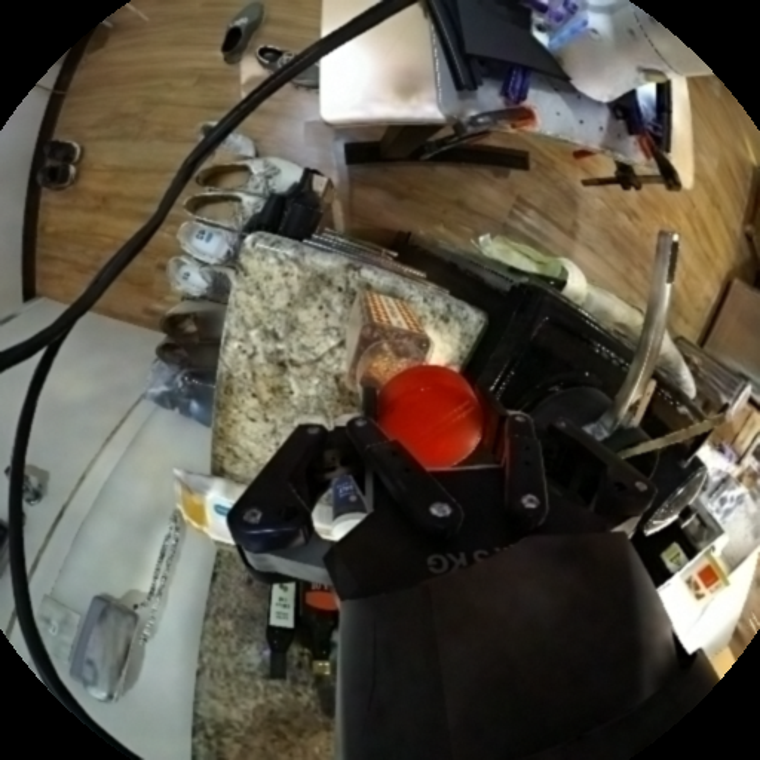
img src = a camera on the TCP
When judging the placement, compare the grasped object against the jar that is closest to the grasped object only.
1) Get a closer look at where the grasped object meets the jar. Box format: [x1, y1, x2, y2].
[310, 320, 490, 500]
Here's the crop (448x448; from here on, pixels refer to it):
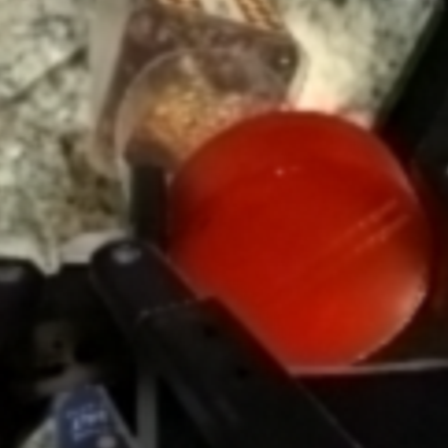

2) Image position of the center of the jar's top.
[216, 169]

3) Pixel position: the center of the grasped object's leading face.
[285, 225]

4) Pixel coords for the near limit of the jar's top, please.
[186, 89]

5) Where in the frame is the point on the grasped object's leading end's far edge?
[314, 317]

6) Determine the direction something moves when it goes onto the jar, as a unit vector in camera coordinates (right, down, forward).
[-0.11, -0.50, 0.86]

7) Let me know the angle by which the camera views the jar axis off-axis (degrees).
33°

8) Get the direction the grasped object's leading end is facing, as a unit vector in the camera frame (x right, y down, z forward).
[-0.04, -0.45, 0.89]

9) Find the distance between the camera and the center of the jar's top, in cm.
20.7 cm

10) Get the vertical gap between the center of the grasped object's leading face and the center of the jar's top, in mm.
36.9 mm

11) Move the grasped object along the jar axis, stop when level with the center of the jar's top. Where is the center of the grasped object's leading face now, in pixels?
[253, 143]

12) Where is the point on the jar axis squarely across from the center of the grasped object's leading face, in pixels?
[241, 255]

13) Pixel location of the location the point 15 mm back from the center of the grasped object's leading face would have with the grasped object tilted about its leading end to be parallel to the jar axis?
[302, 267]

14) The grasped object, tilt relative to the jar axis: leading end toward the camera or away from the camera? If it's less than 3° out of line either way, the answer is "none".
Away

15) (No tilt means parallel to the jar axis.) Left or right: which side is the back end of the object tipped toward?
Left

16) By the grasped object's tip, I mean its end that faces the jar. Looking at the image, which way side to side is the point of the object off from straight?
Right

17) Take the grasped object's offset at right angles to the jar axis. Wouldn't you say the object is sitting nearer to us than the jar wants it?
Yes

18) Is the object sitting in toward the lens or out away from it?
in
